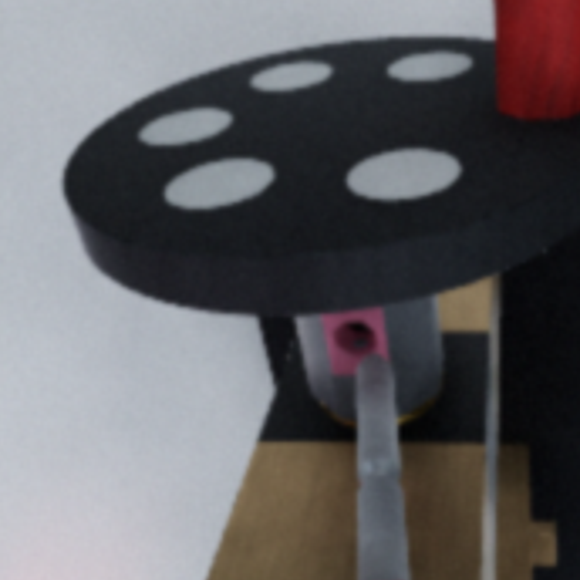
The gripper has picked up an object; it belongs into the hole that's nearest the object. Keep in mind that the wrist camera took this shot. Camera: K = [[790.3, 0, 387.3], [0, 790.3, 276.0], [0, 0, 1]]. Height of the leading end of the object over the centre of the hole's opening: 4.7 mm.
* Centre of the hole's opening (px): (355, 339)
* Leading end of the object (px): (373, 360)
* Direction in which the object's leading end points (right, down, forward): [-0.04, -0.43, 0.90]
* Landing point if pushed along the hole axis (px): (377, 343)
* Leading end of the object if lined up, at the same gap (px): (351, 356)
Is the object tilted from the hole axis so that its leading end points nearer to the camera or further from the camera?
Further
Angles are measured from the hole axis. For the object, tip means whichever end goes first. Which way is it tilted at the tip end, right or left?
left
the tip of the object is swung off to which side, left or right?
left
